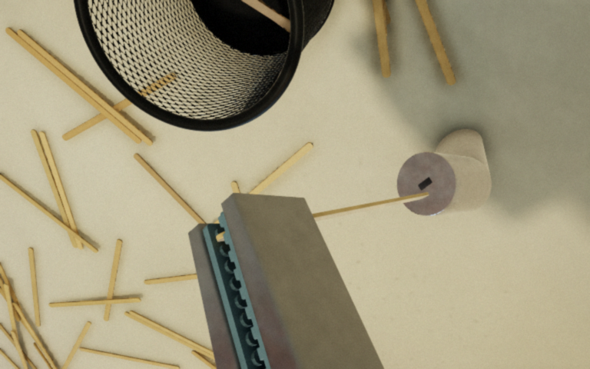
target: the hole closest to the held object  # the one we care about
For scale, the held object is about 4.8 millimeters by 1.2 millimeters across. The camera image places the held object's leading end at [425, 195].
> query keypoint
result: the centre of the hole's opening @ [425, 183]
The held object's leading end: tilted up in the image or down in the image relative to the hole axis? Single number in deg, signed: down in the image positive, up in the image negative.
-4

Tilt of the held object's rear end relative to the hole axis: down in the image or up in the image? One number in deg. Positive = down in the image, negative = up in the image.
+4

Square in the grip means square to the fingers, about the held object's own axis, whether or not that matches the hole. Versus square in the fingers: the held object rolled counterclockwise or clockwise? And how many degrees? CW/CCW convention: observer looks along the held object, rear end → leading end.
clockwise, 4°

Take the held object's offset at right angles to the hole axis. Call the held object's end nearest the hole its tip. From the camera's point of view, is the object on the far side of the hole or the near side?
The near side

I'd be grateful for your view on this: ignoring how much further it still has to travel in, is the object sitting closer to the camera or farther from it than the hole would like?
closer

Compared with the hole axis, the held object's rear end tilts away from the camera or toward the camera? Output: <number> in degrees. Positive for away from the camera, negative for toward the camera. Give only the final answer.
-2

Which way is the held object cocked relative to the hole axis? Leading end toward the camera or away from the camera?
away

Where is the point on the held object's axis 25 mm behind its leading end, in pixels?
[396, 201]

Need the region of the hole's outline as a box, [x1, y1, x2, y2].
[417, 176, 432, 190]

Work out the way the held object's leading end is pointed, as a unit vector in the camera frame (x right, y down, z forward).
[0.63, -0.07, 0.77]

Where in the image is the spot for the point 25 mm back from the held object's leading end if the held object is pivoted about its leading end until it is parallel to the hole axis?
[394, 196]

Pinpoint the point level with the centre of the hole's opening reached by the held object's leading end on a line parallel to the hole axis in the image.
[449, 194]

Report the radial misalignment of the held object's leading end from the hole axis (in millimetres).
12 mm
